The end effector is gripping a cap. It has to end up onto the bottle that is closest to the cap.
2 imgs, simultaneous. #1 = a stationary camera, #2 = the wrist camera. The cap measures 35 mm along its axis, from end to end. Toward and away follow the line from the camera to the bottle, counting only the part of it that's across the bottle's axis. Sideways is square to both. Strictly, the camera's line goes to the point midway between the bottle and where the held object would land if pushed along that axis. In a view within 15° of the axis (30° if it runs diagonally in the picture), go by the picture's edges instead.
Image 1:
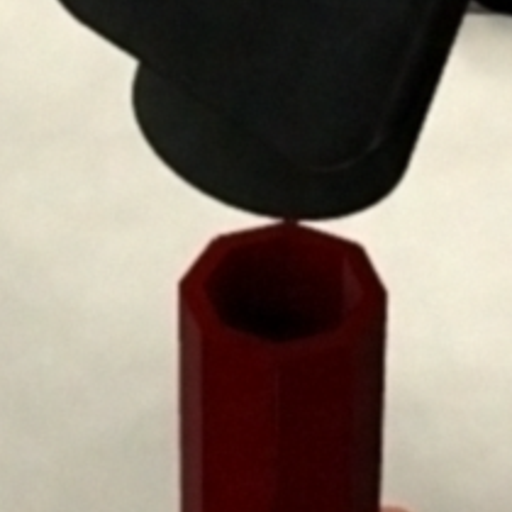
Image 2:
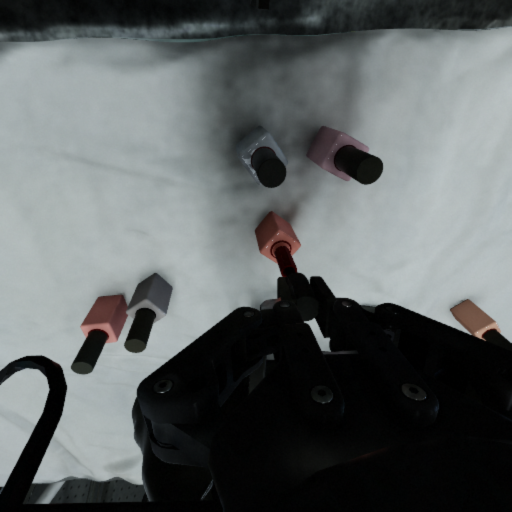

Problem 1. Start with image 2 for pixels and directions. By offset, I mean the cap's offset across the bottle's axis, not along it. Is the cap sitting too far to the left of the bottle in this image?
No

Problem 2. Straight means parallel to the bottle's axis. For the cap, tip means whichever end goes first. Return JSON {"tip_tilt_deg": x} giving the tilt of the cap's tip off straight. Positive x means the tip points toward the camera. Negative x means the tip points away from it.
{"tip_tilt_deg": -13.9}

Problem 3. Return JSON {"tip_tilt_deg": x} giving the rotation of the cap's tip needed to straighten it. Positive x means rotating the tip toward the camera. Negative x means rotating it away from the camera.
{"tip_tilt_deg": 13.9}

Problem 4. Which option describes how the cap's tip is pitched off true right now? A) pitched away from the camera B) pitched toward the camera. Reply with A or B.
A
